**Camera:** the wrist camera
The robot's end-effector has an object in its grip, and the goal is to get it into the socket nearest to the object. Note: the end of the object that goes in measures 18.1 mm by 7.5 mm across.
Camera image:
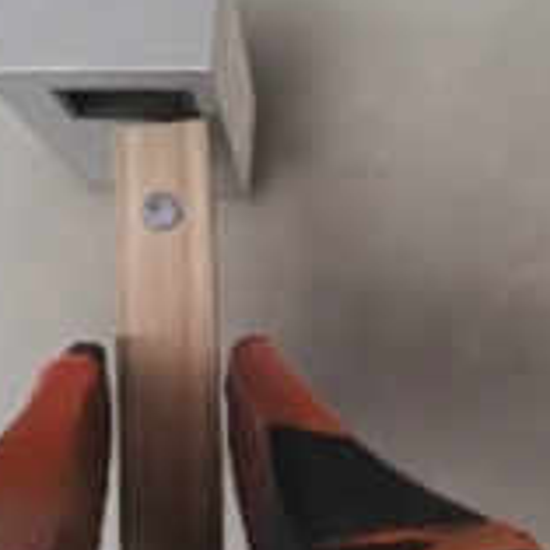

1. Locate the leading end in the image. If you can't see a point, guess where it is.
[162, 129]
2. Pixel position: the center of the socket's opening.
[127, 105]
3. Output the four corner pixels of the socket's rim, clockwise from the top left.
[62, 91], [179, 92], [190, 119], [82, 117]
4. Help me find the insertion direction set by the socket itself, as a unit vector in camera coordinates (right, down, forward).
[0.12, -0.98, 0.19]
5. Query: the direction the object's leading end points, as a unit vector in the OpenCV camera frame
[-0.02, -0.98, 0.21]
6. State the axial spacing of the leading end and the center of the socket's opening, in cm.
0.62 cm
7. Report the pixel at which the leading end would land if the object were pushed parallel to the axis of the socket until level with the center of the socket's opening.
[165, 101]
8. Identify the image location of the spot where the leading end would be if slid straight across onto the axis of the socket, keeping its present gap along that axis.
[123, 133]
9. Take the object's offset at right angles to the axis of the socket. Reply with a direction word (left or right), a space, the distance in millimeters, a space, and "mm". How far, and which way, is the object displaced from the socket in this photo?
right 7.5 mm
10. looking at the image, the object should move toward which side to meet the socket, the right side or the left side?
the left side
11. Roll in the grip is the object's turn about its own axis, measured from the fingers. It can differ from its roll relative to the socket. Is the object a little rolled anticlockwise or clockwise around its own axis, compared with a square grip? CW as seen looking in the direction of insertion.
Anticlockwise
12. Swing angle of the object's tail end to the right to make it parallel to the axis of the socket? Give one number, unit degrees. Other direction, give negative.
-8
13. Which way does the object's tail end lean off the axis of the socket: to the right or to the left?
Right
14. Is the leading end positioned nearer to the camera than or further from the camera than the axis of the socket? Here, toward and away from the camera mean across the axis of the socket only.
Nearer
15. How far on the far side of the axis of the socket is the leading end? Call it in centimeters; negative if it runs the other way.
-0.45
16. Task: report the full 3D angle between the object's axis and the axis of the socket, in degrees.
8°
